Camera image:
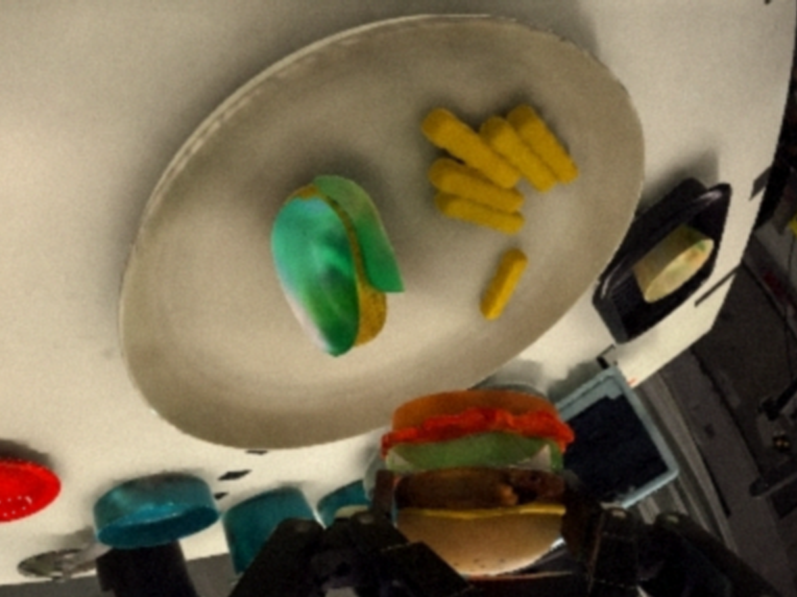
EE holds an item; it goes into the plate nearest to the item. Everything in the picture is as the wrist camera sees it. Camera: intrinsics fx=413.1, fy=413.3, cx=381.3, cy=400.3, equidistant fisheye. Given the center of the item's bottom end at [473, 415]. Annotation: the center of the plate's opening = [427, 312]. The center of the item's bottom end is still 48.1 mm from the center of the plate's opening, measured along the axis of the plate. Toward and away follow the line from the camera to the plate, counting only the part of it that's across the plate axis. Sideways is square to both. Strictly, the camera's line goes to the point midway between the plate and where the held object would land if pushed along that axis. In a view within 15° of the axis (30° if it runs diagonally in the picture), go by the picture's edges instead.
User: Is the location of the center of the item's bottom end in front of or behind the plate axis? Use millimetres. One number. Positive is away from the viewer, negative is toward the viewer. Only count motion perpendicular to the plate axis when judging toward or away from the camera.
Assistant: 9
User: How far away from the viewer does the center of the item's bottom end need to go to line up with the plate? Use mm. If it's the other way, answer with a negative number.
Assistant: -9
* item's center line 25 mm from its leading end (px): [475, 475]
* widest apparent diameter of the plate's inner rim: 566 px
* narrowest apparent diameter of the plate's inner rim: 355 px
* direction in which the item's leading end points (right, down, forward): [0.03, -0.95, 0.31]
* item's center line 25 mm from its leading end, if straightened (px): [502, 467]
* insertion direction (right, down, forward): [-0.41, -0.83, 0.37]
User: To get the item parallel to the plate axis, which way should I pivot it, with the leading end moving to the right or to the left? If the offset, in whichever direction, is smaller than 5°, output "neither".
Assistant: left
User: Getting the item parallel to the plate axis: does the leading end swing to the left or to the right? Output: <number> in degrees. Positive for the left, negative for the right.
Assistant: 26
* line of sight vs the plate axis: 60°
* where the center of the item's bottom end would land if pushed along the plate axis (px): [422, 327]
